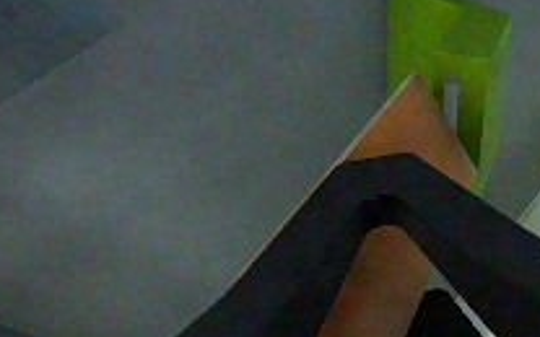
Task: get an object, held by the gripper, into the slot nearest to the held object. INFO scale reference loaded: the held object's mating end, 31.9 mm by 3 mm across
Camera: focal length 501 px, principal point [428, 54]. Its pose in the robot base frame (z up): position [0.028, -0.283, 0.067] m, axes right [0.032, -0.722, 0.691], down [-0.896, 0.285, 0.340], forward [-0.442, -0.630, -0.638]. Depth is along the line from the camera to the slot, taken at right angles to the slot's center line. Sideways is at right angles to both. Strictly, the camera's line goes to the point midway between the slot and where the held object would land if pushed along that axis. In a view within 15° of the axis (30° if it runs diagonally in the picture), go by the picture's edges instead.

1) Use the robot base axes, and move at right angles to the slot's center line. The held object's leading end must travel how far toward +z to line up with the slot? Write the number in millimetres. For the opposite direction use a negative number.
0.7
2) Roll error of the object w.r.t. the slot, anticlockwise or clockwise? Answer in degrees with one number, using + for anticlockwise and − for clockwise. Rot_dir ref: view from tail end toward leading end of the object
33.7
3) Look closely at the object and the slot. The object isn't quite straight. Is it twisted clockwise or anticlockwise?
anticlockwise
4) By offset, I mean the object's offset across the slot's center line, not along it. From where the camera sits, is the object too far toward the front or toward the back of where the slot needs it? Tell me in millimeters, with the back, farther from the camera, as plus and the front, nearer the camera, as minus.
-4.5 mm
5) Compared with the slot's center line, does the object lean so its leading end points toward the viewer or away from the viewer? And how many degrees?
Away, 0.1 deg
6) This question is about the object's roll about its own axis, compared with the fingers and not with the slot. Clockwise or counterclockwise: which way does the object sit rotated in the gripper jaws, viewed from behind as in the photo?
Counterclockwise
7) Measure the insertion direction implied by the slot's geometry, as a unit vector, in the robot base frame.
[0.00, -0.88, -0.47]
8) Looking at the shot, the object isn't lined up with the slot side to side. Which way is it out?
Left
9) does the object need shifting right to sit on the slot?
yes
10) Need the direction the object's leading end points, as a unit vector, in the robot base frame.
[-0.01, -0.90, -0.44]
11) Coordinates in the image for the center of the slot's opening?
[448, 136]
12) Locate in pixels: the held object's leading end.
[444, 123]
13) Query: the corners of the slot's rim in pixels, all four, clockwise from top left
[444, 82], [458, 85], [452, 184], [439, 181]
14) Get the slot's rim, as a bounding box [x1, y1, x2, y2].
[439, 82, 458, 184]
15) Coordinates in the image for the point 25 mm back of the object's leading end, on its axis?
[408, 181]
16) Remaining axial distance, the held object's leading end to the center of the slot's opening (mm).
2.1 mm
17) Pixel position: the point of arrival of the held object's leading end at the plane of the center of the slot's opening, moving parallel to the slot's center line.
[446, 119]
